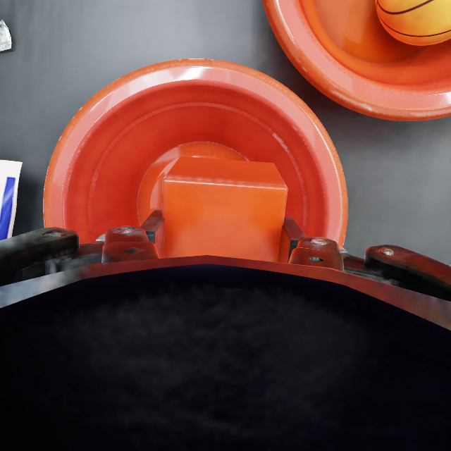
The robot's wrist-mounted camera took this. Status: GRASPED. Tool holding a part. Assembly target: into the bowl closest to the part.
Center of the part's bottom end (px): (223,205)
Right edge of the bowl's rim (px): (326,220)
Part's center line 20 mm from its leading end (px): (222,218)
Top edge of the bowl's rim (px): (194,83)
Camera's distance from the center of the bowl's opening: 20.2 cm
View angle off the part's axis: 17.9 degrees
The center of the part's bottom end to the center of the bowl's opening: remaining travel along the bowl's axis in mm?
Hard to tell when looking along the axis: about 7 to 29 mm. A side view would help.
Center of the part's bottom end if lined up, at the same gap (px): (193,227)
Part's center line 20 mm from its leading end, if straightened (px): (224,210)
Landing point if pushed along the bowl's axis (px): (223,200)
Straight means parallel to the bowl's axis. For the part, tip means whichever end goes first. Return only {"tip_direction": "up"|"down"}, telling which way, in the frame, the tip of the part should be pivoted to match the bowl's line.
{"tip_direction": "down"}
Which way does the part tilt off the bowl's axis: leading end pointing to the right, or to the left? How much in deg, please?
1.4 degrees right
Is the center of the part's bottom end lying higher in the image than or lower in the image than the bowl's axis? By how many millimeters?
11.2 mm higher
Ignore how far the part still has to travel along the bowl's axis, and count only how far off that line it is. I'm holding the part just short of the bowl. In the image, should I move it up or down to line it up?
down
